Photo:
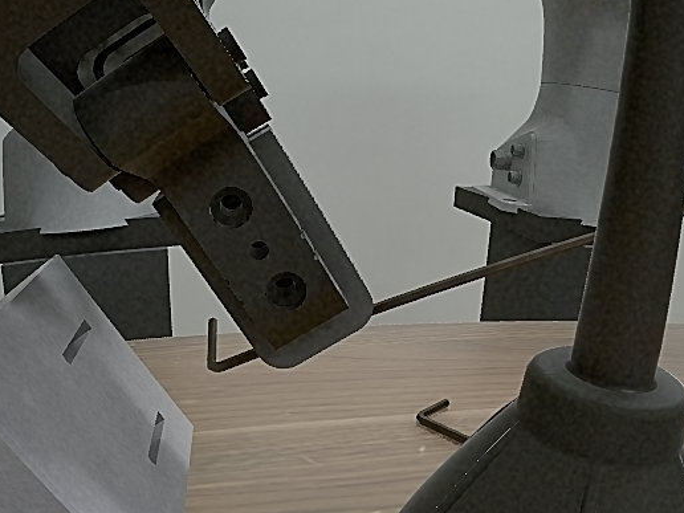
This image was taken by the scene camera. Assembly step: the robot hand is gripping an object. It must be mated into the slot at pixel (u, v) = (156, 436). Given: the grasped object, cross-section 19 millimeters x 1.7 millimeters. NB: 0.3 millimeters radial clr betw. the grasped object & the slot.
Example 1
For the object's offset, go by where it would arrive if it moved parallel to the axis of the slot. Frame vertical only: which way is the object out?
Toward the top

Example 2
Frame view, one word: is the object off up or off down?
up

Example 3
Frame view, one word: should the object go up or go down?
down

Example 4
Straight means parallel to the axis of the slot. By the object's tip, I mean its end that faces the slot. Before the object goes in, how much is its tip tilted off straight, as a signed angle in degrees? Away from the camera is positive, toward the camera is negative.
-2.5°

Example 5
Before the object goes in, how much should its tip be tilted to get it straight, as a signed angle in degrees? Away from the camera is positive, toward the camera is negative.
+2.5°

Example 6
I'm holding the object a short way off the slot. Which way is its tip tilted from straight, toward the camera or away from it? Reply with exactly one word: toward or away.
toward

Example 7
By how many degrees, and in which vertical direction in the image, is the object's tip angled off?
11.1° up
